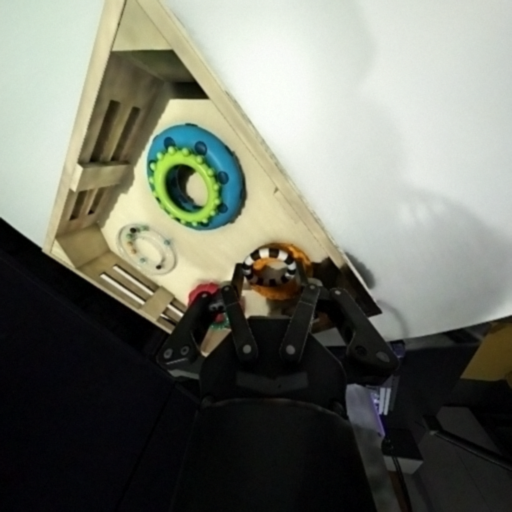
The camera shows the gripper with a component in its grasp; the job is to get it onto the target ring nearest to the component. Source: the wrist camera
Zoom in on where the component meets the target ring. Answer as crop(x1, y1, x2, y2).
crop(170, 170, 320, 320)
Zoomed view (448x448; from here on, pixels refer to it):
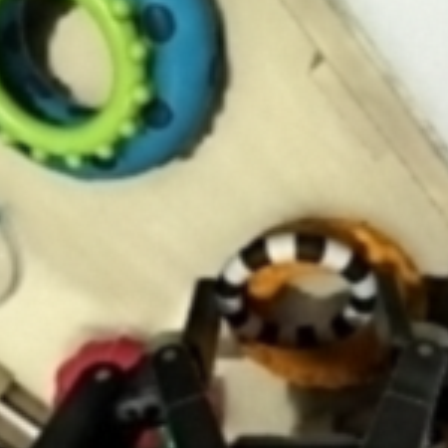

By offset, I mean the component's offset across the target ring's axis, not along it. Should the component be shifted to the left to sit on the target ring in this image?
No

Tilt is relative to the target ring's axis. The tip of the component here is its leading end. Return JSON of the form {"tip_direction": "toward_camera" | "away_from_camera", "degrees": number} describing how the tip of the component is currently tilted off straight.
{"tip_direction": "toward_camera", "degrees": 11}

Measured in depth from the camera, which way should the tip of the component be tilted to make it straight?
Away from the camera

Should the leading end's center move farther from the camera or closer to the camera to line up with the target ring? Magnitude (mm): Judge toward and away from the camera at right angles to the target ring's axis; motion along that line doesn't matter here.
farther, 24.6 mm

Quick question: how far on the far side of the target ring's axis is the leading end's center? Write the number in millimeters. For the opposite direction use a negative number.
-24.6

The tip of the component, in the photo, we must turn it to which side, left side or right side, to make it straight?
right
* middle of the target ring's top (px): (320,325)
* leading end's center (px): (295,287)
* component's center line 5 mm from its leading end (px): (295,296)
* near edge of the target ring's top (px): (330,247)
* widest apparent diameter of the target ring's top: 184 px
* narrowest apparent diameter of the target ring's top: 141 px
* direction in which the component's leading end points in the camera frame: [0.04, -0.70, 0.72]
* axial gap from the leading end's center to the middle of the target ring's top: 8.1 mm
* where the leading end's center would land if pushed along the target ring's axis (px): (297,275)
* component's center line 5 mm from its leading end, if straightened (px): (293,294)
